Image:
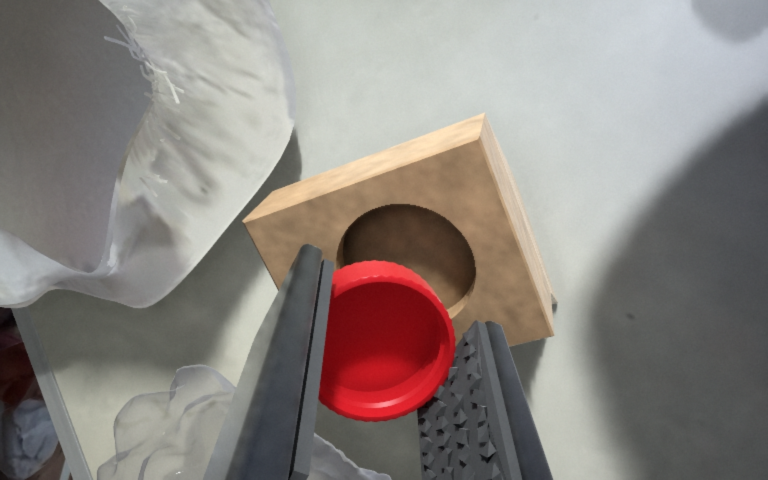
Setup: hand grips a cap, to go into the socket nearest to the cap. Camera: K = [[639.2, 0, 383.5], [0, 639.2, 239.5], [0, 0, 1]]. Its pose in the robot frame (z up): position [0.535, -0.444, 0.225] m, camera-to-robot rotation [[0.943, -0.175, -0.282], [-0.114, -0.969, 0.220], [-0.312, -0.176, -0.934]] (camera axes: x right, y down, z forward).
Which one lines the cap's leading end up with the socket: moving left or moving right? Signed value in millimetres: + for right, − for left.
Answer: 2.4
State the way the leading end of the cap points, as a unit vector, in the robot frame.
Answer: [-0.36, 0.46, -0.81]
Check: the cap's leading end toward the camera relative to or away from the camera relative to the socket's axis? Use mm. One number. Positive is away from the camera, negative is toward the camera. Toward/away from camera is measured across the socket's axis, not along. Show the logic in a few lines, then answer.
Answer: Leading end at [371, 328], socket at [404, 270]
Gap along the axis ≈ 31.7 mm
Pushed straight in, it lands at [397, 262]
Its miss has a component of 4.8 px toward the camera
Scale that way ≈ 3.48 px/mm
Offset = 4.8 / 3.48 = 1.4 mm
Answer: -1.4
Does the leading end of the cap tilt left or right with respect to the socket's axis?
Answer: Left
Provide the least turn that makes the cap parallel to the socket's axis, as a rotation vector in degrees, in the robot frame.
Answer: [5, -18, -12]
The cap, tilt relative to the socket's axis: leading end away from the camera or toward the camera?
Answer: Away
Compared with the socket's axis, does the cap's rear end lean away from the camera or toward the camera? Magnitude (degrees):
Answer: Toward, 16°
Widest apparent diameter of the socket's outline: 141 px
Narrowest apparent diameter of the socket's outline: 124 px
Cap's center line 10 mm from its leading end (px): [377, 348]
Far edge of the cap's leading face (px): [352, 393]
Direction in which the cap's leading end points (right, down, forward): [-0.14, -0.24, 0.96]
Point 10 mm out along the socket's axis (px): [397, 288]
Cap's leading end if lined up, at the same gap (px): [379, 337]
